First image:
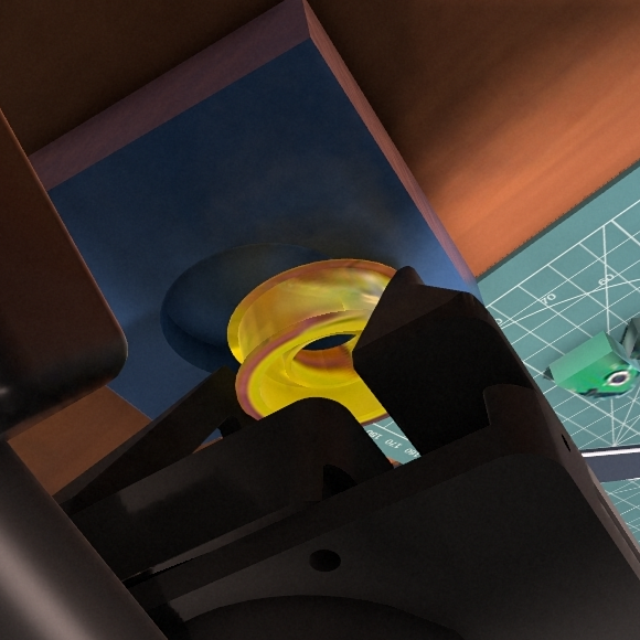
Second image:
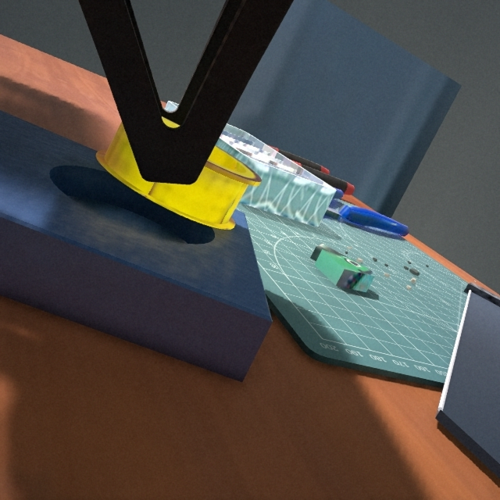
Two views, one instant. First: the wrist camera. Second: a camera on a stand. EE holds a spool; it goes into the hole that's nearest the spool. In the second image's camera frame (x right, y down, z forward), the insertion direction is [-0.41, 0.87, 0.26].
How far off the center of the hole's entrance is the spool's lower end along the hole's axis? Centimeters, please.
0.44 cm

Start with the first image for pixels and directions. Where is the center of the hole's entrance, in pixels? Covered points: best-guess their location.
(262, 317)

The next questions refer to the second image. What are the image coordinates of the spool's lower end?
(167, 189)

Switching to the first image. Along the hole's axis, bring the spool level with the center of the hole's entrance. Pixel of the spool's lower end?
(322, 311)

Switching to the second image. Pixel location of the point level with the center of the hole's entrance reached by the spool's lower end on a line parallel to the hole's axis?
(162, 202)

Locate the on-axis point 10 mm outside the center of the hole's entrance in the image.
(148, 172)

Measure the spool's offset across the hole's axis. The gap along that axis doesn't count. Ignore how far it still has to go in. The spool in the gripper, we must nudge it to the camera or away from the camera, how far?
To the camera, 13.3 mm.

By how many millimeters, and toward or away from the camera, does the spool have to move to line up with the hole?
13.3 mm toward the camera.

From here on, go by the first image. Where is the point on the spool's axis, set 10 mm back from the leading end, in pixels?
(331, 357)

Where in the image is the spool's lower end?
(324, 325)

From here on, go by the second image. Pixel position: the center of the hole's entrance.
(135, 202)

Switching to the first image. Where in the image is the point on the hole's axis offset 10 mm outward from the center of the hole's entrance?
(265, 347)

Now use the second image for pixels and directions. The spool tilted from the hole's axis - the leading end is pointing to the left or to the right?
left

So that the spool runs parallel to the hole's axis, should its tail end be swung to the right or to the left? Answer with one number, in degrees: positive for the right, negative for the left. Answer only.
-5

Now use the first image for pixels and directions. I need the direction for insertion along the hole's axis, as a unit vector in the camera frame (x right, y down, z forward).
[-0.09, -0.77, 0.63]

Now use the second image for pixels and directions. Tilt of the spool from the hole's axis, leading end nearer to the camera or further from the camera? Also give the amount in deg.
nearer, 1°
